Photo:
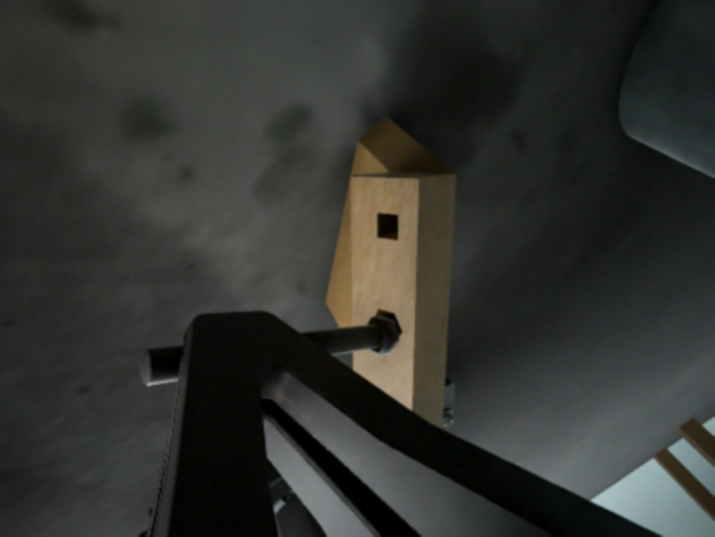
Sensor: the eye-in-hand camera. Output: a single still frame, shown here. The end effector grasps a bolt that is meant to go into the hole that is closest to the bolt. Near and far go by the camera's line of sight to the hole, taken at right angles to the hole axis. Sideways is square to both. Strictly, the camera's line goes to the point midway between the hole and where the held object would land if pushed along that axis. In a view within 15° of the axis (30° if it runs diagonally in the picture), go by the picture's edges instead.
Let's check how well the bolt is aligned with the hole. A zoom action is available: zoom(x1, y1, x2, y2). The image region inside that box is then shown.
zoom(290, 240, 510, 460)
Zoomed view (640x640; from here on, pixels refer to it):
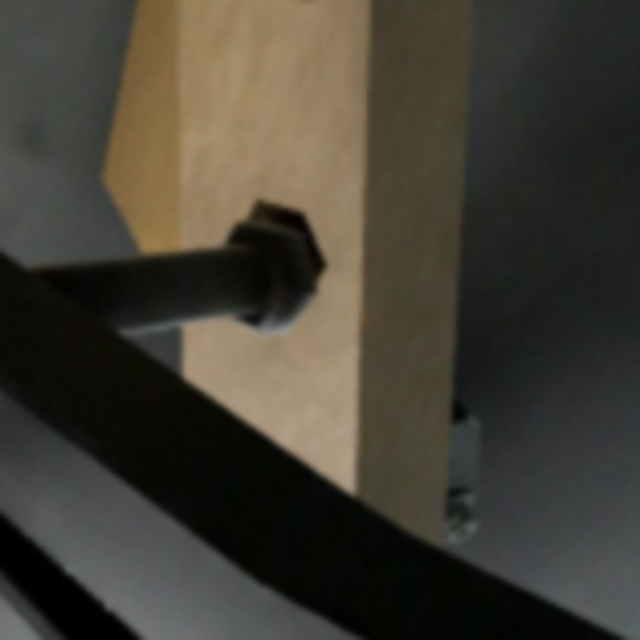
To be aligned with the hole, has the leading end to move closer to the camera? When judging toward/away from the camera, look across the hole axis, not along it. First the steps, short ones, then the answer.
Leading end at [281, 273], hole at [280, 251]
Gap along the axis ≈ 11.5 mm
Pushed straight in, it lands at [357, 230]
Its miss has a component of 77.5 px closer to the camera
Scale that way ≈ 8.35 px/mm
Offset = 77.5 / 8.35 = 9.3 mm
Answer: no
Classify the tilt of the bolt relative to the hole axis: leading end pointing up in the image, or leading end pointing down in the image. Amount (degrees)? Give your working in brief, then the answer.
Leading end at [281, 273]
10 mm back along its center line: [190, 285]
If it were straight, that would be at [203, 317]
The difference has a component of 34.0 px up in the image
At about 13.34 px/mm, that's 34.0 / 13.34 = 2.5 mm
Its tail end leans asin(2.5 / 10) = 14° that way, so its leading end points down in the image
Answer: down, 14°
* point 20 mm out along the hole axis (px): [136, 329]
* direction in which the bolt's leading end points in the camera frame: [0.74, 0.02, 0.68]
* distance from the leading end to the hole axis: 9.4 mm
